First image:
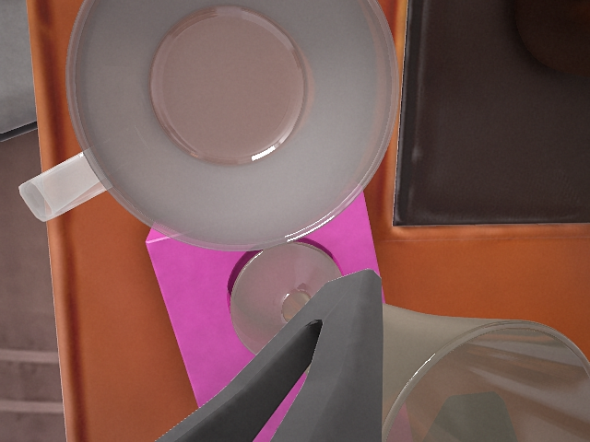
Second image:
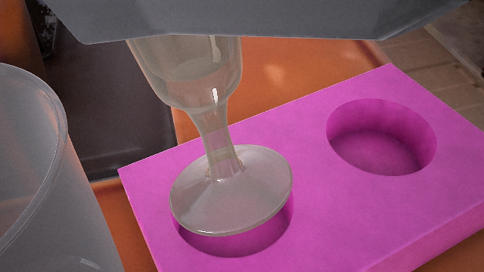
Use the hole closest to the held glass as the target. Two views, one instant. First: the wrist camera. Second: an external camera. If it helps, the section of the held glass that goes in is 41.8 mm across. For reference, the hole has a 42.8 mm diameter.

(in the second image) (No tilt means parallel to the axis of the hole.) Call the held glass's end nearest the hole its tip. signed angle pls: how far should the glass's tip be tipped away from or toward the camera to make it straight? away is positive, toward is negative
+12°

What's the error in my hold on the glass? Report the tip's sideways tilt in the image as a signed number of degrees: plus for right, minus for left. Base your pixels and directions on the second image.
11°

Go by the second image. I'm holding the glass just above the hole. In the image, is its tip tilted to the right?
Yes

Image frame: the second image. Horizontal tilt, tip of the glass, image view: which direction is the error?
Right
